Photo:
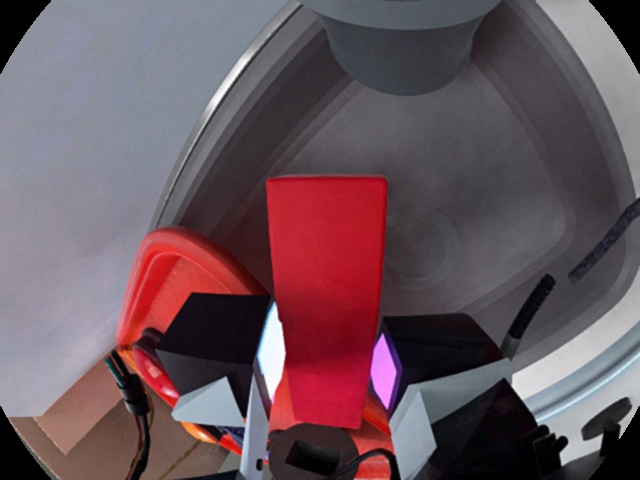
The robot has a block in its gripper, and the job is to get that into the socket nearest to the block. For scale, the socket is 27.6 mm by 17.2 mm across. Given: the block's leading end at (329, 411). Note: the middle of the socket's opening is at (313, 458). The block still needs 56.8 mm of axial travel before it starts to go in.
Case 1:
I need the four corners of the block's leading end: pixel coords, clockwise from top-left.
(302, 393), (363, 400), (360, 429), (292, 420)

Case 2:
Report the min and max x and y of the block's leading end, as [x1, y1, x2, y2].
[292, 393, 363, 429]

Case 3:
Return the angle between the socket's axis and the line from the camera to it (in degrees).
16 deg

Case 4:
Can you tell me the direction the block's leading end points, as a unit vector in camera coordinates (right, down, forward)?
[0.02, 0.95, 0.30]

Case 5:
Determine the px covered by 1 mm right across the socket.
1.8

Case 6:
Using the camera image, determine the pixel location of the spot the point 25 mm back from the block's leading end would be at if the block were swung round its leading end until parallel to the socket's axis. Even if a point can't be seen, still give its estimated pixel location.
(330, 377)

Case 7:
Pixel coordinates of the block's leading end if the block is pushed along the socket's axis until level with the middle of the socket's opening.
(327, 451)

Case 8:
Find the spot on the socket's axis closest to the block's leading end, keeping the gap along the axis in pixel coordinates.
(308, 420)

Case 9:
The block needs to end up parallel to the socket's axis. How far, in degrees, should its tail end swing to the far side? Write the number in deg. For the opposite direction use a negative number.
-6

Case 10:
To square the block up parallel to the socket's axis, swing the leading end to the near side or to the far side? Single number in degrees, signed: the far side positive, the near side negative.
6

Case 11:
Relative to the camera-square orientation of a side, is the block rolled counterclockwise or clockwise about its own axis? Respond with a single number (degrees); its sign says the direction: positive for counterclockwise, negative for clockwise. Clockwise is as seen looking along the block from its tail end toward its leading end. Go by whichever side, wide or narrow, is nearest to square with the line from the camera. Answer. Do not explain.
-9

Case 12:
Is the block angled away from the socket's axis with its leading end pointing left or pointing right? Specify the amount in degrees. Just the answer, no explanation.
0 deg

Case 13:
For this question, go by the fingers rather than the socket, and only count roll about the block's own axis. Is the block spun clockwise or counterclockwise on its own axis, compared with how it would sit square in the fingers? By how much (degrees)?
Clockwise, 11 deg

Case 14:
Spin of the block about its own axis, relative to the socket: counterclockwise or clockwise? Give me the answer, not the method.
Counterclockwise

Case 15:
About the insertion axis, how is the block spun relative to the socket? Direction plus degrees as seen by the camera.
CCW 8°

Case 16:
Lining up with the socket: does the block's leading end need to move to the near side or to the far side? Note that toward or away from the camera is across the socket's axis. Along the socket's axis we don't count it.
Near side
